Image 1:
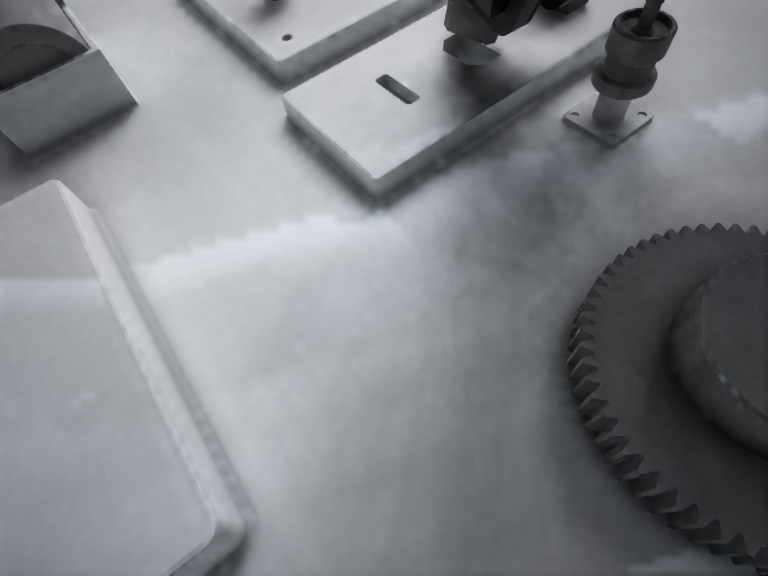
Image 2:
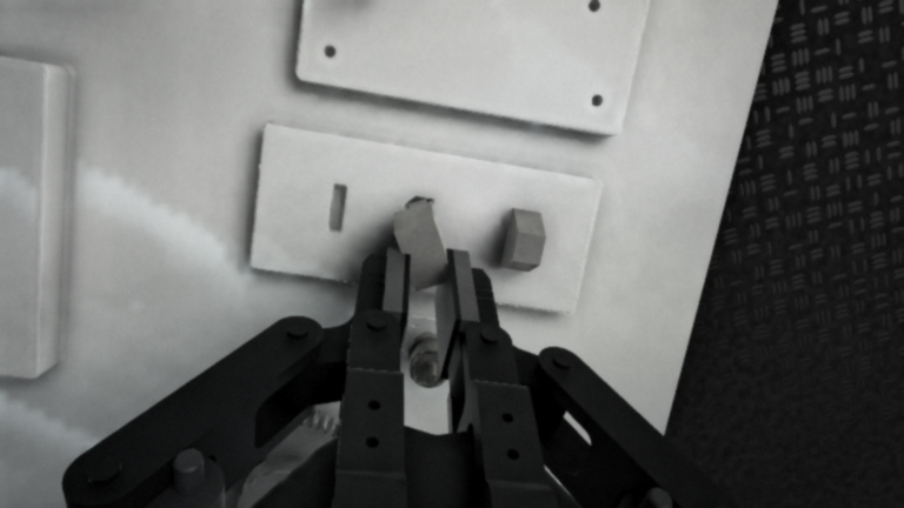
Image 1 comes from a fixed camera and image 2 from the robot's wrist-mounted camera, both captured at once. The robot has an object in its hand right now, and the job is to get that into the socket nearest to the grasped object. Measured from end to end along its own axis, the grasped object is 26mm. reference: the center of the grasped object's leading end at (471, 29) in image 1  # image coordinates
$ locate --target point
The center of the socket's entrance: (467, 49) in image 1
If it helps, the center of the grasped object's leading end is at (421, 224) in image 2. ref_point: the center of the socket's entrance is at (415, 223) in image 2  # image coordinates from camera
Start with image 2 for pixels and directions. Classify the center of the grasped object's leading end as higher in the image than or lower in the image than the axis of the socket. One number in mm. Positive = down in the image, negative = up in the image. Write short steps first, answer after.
Leading end at (421, 224), socket at (415, 223)
Gap along the axis ≈ 4.9 mm
Pushed straight in, it lands at (421, 221)
Its miss has a component of 1.4 px up in the image
Scale that way ≈ 2.85 px/mm
Offset = 1.4 / 2.85 = 0.5 mm
=> -0.5
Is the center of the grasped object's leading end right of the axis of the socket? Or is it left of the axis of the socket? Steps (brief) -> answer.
Leading end at (421, 224), socket at (415, 223)
Gap along the axis ≈ 4.9 mm
Pushed straight in, it lands at (421, 221)
Its miss has a component of 6.2 px right
Scale that way ≈ 2.89 px/mm
Offset = 6.2 / 2.89 = 2.1 mm
=> Right
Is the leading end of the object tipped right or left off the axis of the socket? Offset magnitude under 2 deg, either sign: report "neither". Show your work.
Leading end at (421, 224)
20 mm back along its center line: (424, 248)
If it were straight, that would be at (423, 234)
The difference has a component of 0.9 px right
At about 3.27 px/mm, that's 0.9 / 3.27 = 0.3 mm
Its back end leans asin(0.3 / 20) = 1° that way, so its leading end points left
=> neither
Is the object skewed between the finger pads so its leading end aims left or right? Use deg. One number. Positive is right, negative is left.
0
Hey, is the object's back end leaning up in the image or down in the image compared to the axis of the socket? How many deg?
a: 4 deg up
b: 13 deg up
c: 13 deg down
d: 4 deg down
c
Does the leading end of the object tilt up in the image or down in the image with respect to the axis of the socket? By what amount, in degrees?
Up, 13 deg
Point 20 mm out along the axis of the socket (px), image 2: (415, 233)
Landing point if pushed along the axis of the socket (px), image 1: (470, 45)
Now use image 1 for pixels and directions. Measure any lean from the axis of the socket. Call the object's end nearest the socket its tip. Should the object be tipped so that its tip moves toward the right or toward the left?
Its tip should move toward the right.
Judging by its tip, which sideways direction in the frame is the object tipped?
Left
